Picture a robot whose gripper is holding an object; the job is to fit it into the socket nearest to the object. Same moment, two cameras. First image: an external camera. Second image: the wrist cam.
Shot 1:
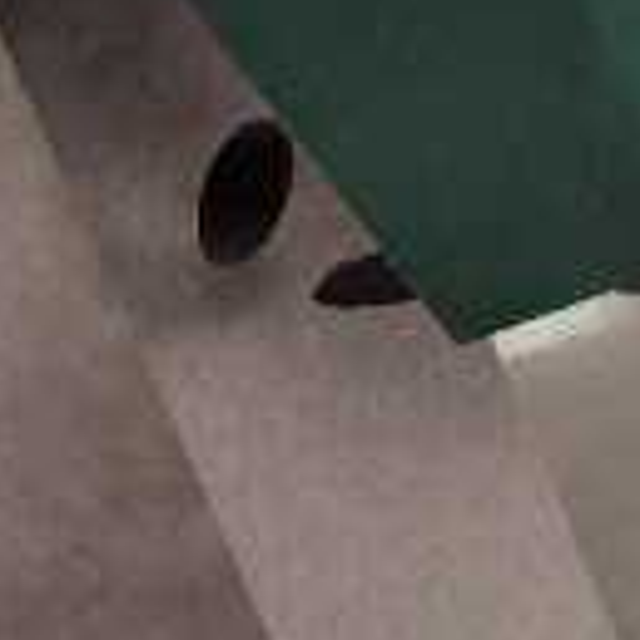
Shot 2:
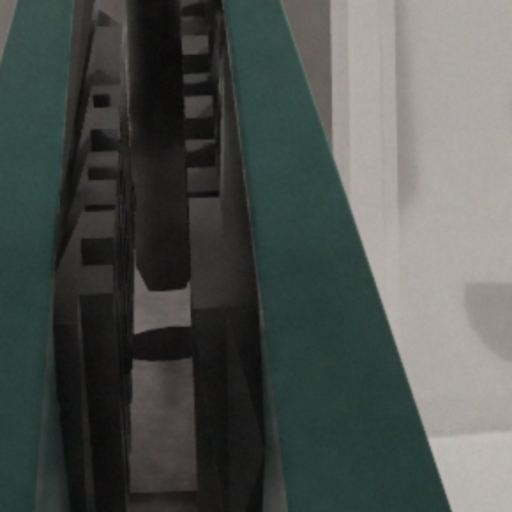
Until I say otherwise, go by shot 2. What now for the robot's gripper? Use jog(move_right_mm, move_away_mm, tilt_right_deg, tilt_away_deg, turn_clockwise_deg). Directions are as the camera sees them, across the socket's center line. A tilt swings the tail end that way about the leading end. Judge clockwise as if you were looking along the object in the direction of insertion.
jog(0.2, -6.3, 0, 1, 0)
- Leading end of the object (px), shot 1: (328, 282)
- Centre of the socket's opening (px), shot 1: (245, 192)
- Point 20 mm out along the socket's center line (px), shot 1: (563, 158)
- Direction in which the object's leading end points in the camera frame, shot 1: [-0.91, 0.11, 0.39]
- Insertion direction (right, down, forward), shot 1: [-0.92, 0.10, 0.38]
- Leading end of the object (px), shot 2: (167, 289)
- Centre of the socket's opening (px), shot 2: (171, 343)
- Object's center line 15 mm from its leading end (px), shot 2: (160, 149)
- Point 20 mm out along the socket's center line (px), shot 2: (162, 147)
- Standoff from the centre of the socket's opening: 2.4 mm
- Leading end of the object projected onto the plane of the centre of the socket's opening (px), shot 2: (168, 310)
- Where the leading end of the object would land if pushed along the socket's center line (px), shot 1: (292, 286)
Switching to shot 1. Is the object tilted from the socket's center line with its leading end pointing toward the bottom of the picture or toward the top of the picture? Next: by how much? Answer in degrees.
Down, 1 degree
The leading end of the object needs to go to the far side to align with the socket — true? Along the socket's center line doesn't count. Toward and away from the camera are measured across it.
No
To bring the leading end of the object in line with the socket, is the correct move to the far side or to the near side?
Near side
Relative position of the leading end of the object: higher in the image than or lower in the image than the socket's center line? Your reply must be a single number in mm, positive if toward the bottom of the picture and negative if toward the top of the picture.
5.4
